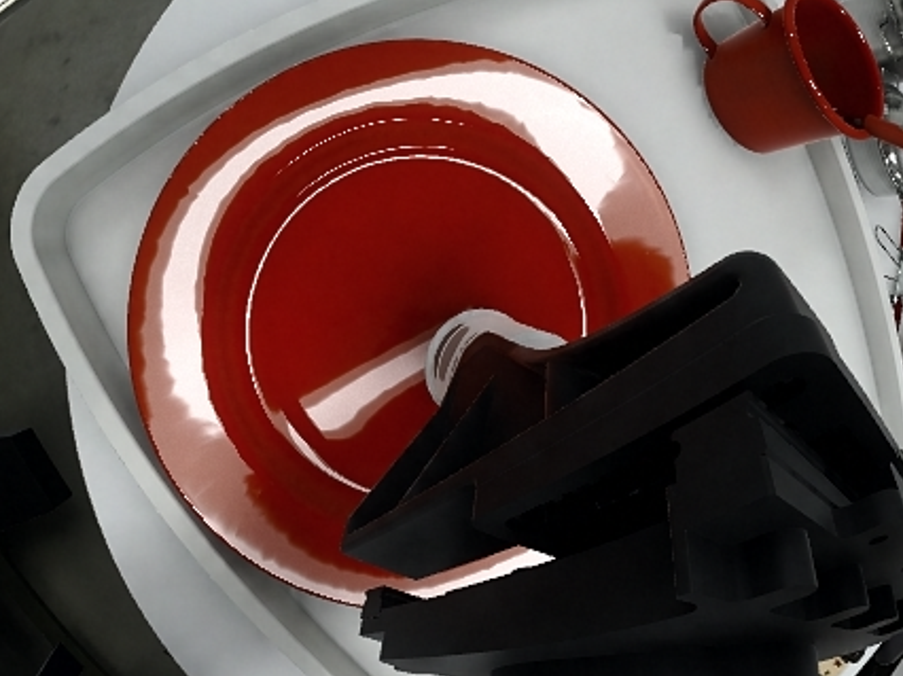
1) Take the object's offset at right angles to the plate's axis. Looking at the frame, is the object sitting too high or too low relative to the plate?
Too low
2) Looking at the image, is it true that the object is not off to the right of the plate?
No
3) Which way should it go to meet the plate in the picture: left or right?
Left
